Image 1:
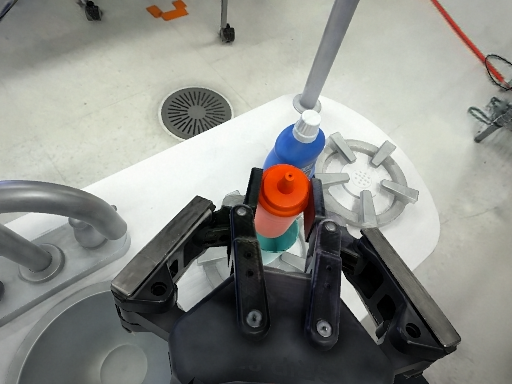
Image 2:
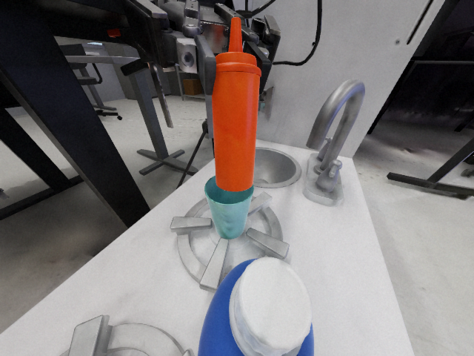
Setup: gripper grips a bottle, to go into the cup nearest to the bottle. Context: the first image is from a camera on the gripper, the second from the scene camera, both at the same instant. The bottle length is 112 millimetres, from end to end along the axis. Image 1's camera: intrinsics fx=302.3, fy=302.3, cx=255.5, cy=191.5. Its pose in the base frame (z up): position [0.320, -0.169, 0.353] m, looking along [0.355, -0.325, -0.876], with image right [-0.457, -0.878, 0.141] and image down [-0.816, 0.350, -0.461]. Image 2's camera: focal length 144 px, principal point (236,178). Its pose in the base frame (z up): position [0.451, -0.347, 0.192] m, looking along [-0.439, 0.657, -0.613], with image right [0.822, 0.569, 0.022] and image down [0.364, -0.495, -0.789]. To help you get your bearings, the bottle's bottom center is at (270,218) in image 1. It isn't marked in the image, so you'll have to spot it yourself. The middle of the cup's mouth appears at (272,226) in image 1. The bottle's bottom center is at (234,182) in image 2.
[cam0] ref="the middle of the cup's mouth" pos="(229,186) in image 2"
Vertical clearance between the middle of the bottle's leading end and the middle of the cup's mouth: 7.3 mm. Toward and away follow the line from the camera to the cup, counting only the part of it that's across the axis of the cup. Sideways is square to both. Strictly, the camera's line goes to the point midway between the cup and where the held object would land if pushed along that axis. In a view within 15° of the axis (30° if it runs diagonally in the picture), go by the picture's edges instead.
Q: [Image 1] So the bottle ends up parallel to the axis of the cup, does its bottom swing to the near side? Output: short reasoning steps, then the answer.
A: Bottom at (270,218)
50 mm back along its center line: (277,204)
If it were straight, that would be at (282,193)
The difference has a component of 11.6 px to the near side
At about 1.17 px/mm, that's 11.6 / 1.17 = 9.9 mm
Its top leans asin(9.9 / 50) = 11° that way, so its bottom points to the far side
=> yes
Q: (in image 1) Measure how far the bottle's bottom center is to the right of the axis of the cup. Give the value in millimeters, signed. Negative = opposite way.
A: -5.1
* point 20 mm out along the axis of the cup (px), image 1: (277,218)
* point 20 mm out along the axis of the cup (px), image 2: (229,169)
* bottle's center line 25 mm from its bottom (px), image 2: (234,157)
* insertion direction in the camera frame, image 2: [-0.02, 0.79, 0.61]
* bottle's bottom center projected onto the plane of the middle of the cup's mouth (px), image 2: (234,188)
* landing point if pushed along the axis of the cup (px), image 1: (269,221)
